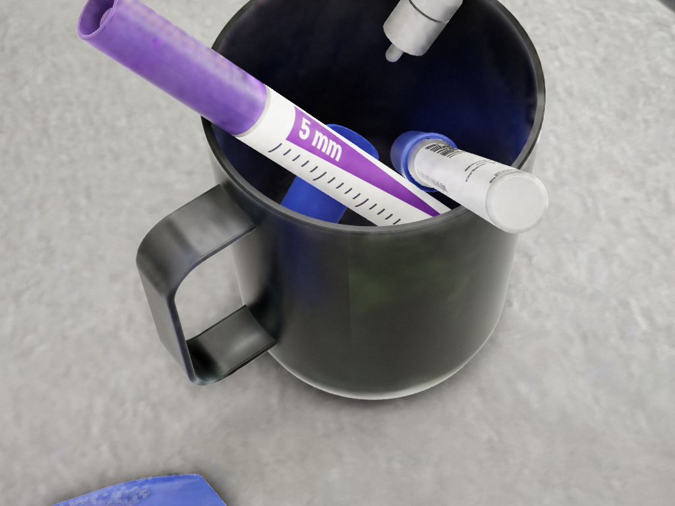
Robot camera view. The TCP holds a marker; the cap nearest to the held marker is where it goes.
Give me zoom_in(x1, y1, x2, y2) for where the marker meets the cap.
zoom_in(270, 0, 560, 290)
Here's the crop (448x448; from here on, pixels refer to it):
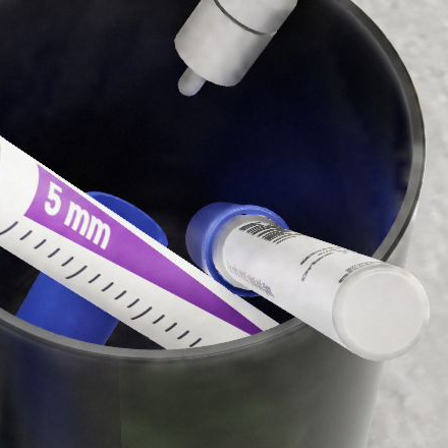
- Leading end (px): x=183, y=92
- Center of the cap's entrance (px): x=125, y=219
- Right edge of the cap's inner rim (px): x=161, y=241
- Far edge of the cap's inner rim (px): x=132, y=206
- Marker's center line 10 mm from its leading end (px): x=214, y=49
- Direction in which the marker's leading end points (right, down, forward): [-0.50, 0.63, 0.60]
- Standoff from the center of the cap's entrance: 23.4 mm
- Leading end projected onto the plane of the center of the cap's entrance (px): x=116, y=205

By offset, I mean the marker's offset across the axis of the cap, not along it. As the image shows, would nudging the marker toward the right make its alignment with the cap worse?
No

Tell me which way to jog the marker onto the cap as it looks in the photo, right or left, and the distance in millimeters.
Right, 2.5 millimeters

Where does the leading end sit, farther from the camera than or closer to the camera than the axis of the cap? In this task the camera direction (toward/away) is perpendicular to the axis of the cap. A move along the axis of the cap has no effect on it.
Farther

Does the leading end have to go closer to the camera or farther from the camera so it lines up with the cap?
Closer

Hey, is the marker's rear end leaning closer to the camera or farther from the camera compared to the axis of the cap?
Closer

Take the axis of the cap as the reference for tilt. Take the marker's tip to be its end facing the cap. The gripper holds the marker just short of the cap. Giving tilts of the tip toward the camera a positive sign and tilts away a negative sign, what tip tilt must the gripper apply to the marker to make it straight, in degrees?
+12°

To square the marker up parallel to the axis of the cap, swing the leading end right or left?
Right

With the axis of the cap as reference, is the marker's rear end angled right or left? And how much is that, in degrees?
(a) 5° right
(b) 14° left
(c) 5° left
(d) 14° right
a
